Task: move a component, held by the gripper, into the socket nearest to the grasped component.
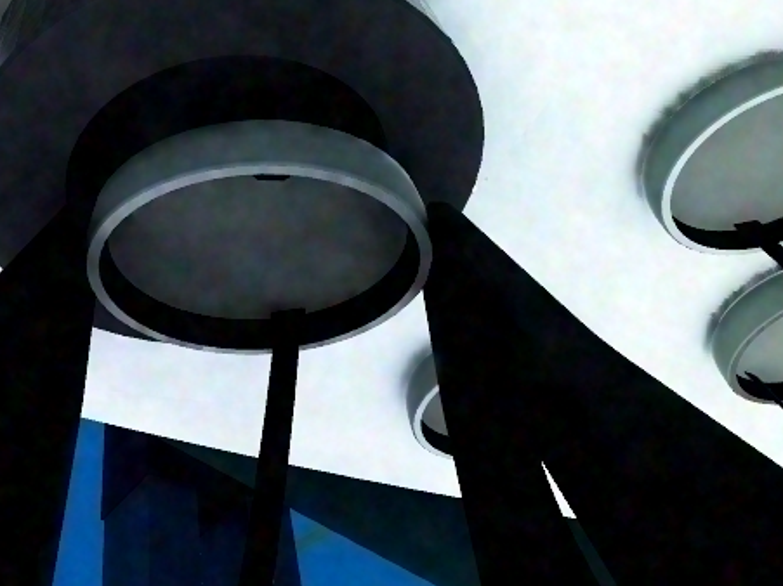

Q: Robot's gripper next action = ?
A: Tilt the component's back end 5 degrees to the right and 7 degrees nearer to the camera, pivoting on its leading end. Move the component 3.1 mm to the left. Then guide it straight in.
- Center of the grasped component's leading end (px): (255, 216)
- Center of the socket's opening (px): (230, 186)
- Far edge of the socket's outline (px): (247, 289)
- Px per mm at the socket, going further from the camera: 4.6
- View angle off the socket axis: 47 degrees
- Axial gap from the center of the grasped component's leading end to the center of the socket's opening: 6.1 mm
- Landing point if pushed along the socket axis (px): (250, 184)
